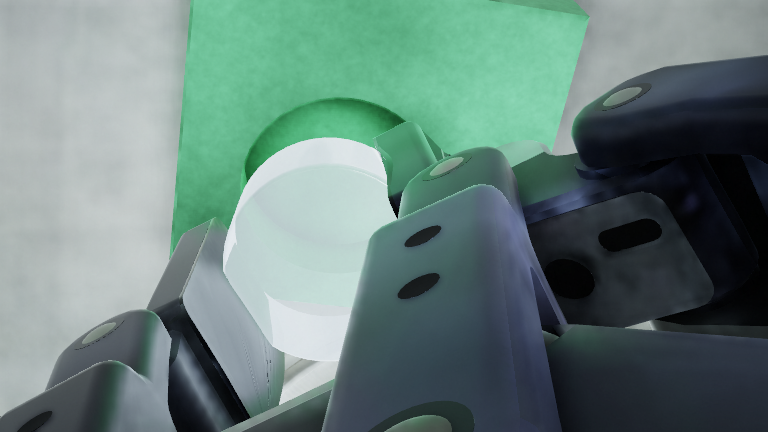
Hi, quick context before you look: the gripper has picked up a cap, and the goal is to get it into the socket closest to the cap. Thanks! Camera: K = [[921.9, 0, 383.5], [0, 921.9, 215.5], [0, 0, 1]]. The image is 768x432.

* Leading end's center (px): [329, 229]
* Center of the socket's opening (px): [339, 189]
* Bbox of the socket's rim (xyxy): [240, 97, 435, 273]
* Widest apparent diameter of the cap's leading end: 187 px
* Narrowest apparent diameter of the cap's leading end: 178 px
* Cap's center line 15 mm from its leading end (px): [329, 260]
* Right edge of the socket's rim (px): [436, 184]
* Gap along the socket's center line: 0.0146 m
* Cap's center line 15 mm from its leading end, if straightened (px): [331, 279]
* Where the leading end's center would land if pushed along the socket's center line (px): [327, 189]
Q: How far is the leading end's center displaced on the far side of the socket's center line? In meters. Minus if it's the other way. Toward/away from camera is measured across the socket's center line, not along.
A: -0.0002
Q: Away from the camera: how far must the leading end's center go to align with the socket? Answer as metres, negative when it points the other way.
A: 0.0002
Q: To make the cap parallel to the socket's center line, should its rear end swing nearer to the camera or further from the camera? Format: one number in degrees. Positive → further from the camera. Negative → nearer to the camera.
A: 11.4
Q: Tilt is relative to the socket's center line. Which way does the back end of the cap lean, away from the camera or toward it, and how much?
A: Toward the camera, 11.4 degrees.
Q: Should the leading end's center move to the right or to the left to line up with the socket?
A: Right
